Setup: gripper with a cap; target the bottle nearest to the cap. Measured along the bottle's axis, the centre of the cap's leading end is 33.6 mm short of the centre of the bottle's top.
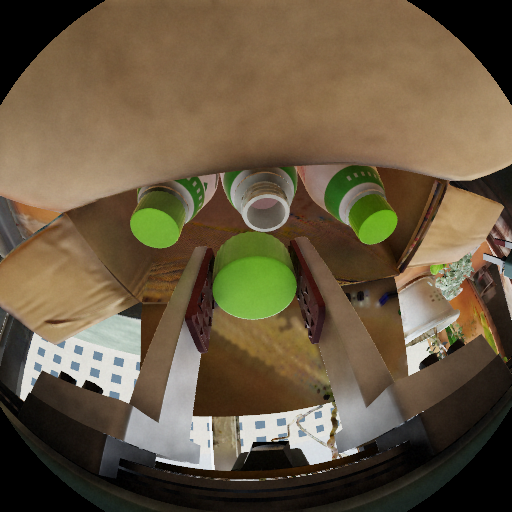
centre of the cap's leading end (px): (252, 265)
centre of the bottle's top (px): (266, 214)
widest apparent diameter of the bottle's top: 46 px
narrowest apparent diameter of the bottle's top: 37 px
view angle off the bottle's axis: 37.3 deg
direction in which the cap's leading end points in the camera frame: [-0.06, -0.53, 0.84]
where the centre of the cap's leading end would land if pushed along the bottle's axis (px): (249, 216)
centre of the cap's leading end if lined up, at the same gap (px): (274, 263)
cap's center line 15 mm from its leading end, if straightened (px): (255, 297)
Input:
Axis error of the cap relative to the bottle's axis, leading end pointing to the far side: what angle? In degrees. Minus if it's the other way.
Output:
16.1
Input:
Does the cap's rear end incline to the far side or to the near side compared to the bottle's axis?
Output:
near side
